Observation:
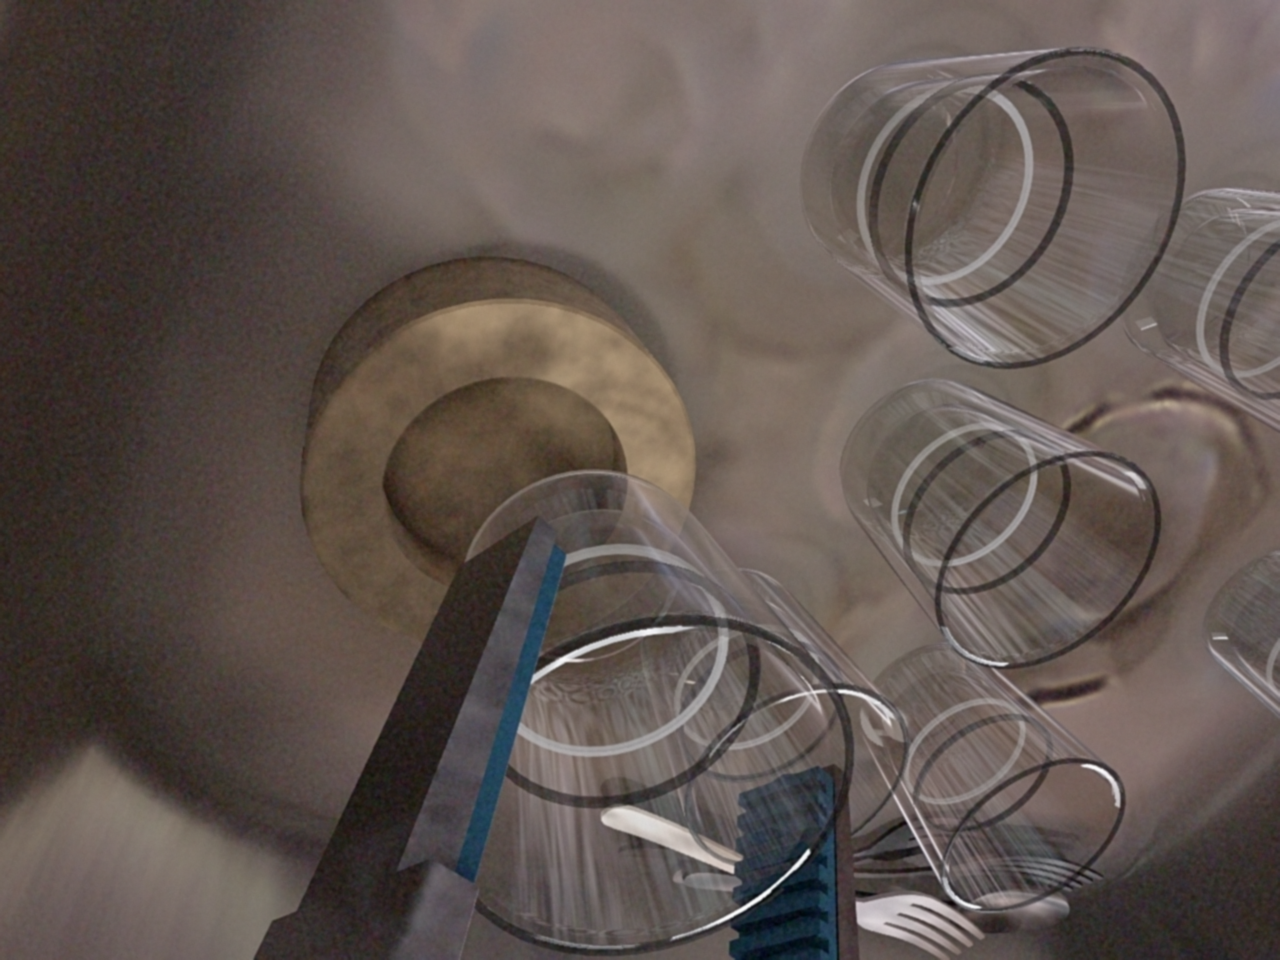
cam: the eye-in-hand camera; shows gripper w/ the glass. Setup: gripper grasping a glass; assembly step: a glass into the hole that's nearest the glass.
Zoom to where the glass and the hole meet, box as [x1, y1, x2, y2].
[210, 240, 900, 930]
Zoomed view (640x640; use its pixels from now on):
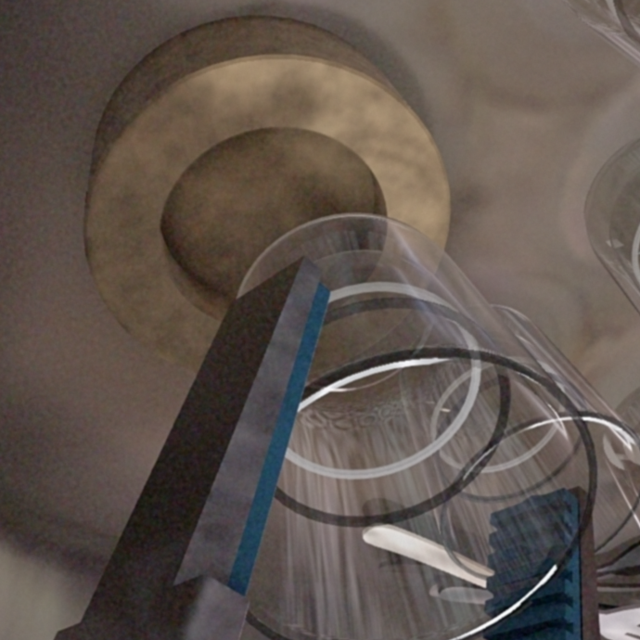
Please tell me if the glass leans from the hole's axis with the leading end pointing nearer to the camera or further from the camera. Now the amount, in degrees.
Further, 4°
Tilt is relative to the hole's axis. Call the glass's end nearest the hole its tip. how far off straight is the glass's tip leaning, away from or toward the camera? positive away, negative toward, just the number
+4°
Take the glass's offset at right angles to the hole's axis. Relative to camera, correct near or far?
Near
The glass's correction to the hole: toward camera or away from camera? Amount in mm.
Toward camera, 9.9 mm.
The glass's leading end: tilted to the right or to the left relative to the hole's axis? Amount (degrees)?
Right, 2°
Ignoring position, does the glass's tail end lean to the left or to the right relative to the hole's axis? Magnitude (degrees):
Left, 2°
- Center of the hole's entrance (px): x=277, y=234
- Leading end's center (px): x=347, y=314
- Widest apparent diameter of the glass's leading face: 227 px
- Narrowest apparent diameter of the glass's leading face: 194 px
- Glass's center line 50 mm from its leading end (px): x=397, y=472
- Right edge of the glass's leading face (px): x=454, y=278
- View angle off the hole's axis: 28°
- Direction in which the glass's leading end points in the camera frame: [-0.21, -0.40, 0.89]
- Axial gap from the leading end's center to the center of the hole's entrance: 24.6 mm
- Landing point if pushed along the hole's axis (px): x=325, y=257
